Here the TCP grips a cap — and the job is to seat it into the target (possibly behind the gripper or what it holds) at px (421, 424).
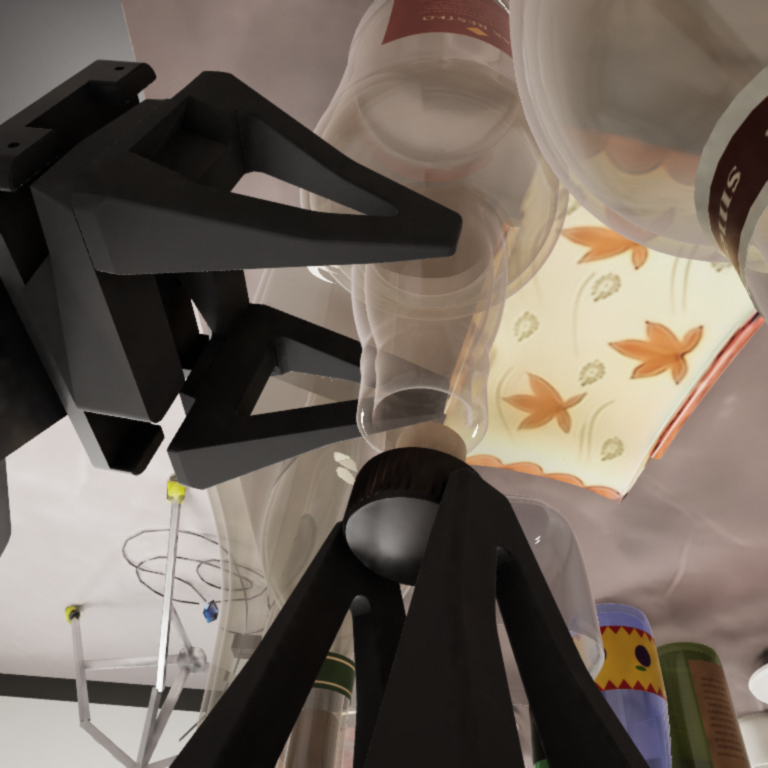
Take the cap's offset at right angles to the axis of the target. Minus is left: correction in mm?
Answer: -2.5 mm

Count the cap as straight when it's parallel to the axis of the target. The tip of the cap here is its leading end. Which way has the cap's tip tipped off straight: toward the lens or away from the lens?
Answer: Away from the lens, by 6°.

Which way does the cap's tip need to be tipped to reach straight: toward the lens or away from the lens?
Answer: Toward the lens, by 6°.

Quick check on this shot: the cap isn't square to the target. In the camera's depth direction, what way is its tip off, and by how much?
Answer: Away from the camera, 6°

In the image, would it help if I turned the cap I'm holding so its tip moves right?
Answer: No
